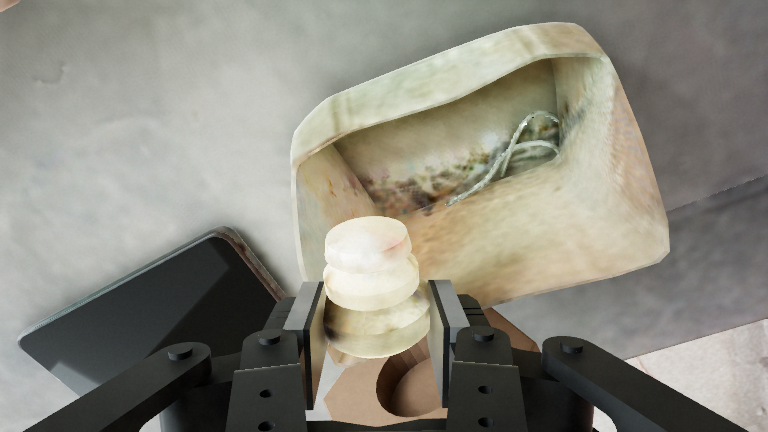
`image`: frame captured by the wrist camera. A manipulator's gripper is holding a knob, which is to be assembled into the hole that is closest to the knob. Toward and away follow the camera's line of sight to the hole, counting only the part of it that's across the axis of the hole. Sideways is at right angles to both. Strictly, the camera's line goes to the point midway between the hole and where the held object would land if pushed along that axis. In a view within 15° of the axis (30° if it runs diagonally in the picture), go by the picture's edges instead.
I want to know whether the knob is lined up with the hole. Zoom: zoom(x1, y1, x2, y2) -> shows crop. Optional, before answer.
zoom(260, 62, 630, 432)
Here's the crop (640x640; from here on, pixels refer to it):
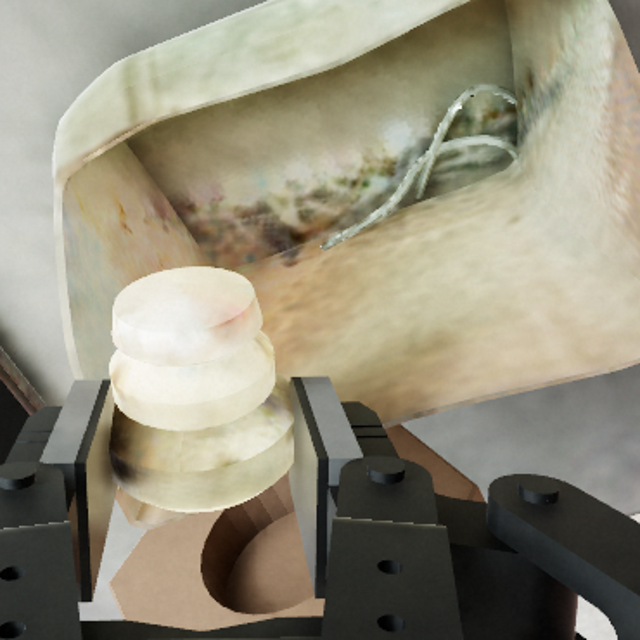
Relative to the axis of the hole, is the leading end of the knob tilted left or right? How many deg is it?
left, 21 degrees
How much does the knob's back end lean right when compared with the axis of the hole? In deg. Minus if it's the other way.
21
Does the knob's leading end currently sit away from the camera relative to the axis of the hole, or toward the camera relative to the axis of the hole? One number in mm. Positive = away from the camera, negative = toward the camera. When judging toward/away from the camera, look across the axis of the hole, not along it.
-21.3
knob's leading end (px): (204, 462)
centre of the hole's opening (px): (279, 536)
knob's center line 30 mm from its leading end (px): (186, 321)
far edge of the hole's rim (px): (247, 489)
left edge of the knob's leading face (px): (125, 487)
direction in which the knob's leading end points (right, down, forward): [0.10, 0.90, 0.42]
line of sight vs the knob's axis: 52 degrees
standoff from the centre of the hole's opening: 44.8 mm
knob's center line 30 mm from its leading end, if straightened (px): (126, 341)
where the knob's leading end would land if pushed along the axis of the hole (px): (300, 609)
